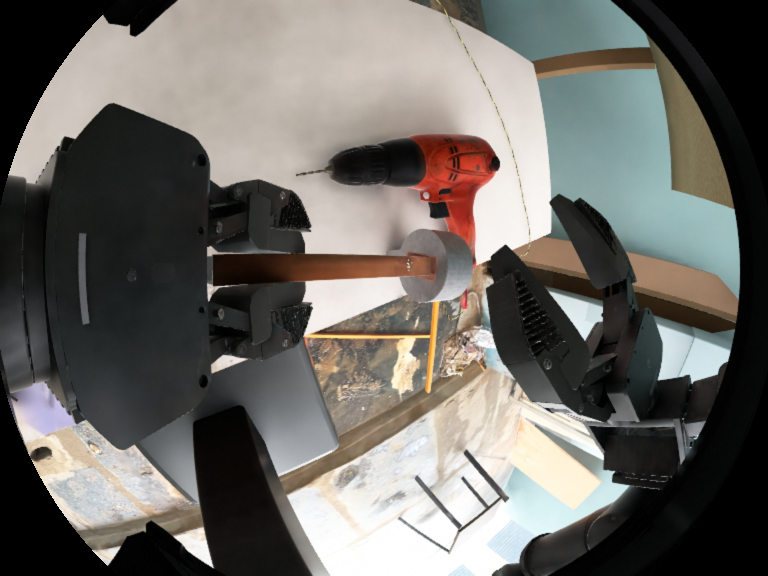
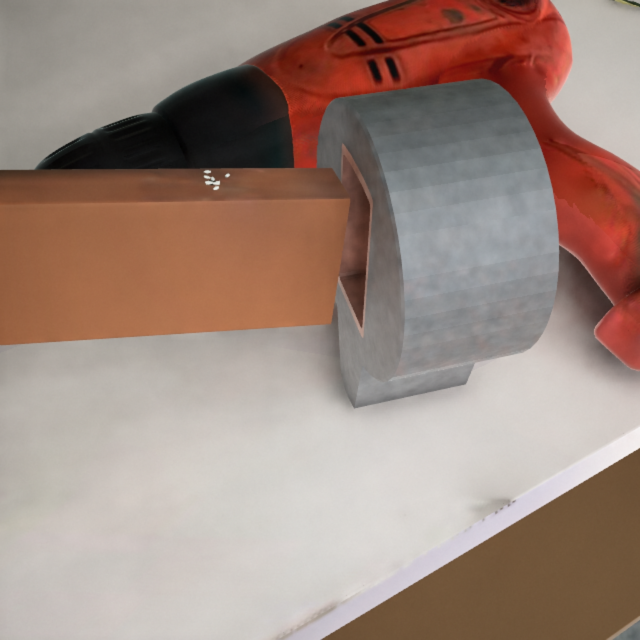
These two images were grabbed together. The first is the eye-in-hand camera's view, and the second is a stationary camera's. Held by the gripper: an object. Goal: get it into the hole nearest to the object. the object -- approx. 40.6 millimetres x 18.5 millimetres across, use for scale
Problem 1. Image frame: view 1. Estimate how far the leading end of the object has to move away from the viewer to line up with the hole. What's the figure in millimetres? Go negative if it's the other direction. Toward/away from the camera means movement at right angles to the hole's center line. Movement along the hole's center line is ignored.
0.0
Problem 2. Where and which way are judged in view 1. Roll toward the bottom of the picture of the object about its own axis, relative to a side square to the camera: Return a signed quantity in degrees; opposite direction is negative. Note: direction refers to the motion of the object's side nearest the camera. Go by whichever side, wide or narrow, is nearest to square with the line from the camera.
+2
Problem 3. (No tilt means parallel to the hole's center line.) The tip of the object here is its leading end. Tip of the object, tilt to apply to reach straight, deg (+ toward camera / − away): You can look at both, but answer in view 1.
9°
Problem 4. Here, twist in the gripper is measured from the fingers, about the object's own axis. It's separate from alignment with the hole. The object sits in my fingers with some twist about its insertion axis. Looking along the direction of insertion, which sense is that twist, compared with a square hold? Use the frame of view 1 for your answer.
Clockwise
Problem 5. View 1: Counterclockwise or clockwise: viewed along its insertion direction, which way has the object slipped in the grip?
It has slipped clockwise in the grip.
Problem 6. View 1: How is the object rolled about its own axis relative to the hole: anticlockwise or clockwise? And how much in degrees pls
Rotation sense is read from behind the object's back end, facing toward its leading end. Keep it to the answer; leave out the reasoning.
anticlockwise, 8°
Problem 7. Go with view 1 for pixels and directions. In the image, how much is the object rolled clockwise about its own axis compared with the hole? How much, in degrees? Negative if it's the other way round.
-8
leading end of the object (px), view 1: (415, 265)
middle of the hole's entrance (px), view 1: (420, 265)
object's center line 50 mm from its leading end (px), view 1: (379, 265)
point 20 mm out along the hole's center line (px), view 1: (405, 265)
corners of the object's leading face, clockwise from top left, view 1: (401, 256), (431, 257), (430, 275), (401, 273)
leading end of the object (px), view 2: (330, 247)
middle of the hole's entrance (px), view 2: (353, 243)
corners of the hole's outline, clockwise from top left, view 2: (343, 150), (370, 202), (362, 330), (338, 276)
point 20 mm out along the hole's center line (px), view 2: (282, 255)
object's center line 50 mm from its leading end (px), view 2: (145, 254)
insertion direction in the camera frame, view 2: [0.96, -0.19, 0.19]
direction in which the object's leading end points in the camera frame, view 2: [0.96, -0.06, 0.28]
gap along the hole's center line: 6.4 mm
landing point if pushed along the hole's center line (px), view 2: (353, 243)
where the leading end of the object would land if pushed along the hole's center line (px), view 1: (420, 265)
